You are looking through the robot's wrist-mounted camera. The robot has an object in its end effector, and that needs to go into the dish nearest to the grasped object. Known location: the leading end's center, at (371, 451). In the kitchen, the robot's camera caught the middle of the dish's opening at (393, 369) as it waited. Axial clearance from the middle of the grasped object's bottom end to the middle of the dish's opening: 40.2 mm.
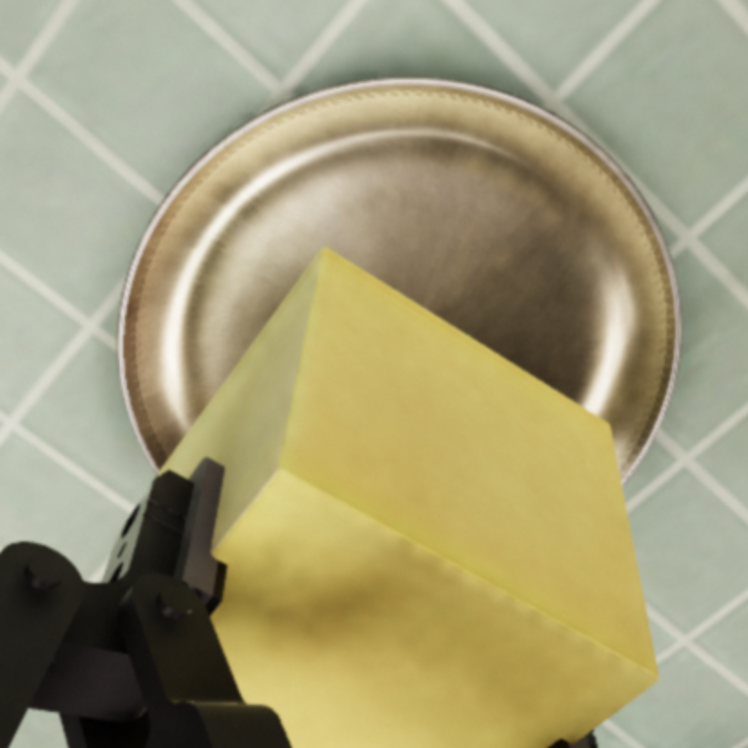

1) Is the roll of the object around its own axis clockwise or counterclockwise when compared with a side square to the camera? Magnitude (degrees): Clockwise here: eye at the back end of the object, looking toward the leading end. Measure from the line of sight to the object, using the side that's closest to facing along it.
Clockwise, 30.5°
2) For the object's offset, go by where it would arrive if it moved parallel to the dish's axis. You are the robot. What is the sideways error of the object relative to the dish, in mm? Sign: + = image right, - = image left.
-6.6 mm
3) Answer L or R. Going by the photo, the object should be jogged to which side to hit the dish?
R
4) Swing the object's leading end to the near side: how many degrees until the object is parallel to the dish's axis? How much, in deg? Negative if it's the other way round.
-6.9
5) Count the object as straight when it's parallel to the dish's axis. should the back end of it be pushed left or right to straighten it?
right
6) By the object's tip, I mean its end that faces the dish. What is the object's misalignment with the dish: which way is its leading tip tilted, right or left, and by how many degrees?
Right, 5.0 degrees
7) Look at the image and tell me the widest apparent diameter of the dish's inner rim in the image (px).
545 px
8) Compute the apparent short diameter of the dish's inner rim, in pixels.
493 px
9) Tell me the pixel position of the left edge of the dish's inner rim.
(130, 391)
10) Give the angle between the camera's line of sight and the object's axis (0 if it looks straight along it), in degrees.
37.2°
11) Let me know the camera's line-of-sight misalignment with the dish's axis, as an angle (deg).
25.7°
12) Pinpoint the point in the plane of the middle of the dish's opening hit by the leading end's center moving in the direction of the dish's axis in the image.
(367, 370)
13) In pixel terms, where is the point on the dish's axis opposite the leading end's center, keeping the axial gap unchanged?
(402, 449)
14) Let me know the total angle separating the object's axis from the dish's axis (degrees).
8.5°
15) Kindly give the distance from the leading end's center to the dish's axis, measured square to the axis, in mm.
6.6 mm
